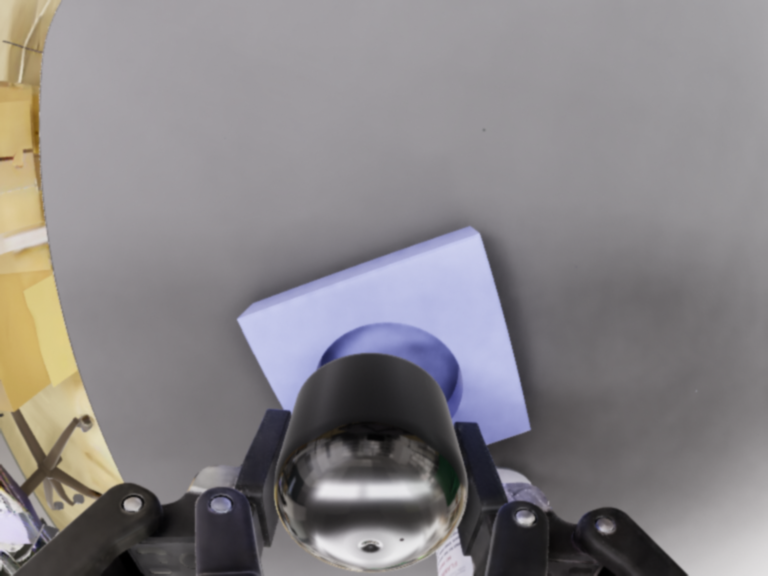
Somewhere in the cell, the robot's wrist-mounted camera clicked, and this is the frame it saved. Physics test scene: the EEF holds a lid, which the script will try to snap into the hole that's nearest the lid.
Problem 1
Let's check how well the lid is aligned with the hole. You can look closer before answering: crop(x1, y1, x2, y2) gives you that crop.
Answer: crop(210, 216, 570, 576)
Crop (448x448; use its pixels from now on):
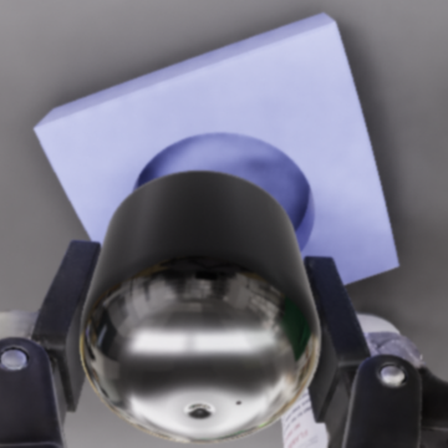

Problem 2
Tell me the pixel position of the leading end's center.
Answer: (200, 254)

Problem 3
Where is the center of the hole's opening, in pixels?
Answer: (222, 218)

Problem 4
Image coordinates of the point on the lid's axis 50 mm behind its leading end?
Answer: (199, 401)

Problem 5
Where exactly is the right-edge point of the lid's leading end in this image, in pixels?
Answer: (295, 257)

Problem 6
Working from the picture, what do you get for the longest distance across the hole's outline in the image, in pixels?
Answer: 185 px

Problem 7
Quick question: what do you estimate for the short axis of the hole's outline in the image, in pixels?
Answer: 155 px

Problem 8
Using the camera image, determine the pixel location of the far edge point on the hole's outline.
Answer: (215, 288)

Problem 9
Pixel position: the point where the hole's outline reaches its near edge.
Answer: (229, 132)

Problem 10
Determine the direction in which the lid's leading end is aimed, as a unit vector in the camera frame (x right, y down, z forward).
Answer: [-0.02, -0.29, 0.96]

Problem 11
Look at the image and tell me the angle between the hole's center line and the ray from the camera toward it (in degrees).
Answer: 32°

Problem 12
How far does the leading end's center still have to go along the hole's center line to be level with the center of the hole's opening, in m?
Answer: 0.012 m

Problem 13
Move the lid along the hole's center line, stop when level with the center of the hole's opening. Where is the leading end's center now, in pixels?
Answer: (203, 230)

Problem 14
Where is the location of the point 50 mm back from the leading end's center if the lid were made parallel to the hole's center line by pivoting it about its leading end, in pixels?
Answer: (184, 400)

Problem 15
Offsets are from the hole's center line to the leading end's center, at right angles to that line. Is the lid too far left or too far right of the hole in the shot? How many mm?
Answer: Left, 5 mm

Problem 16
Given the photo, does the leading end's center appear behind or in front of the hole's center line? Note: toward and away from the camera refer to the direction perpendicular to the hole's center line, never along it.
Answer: behind

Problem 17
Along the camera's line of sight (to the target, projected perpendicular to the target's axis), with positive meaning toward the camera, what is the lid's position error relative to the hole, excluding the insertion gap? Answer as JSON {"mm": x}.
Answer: {"mm": -5}

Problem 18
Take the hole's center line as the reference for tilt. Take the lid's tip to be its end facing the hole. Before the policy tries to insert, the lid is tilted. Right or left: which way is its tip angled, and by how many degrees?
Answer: Left, 3 degrees

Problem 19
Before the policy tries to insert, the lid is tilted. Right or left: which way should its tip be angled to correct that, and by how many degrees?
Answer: Right, 3 degrees
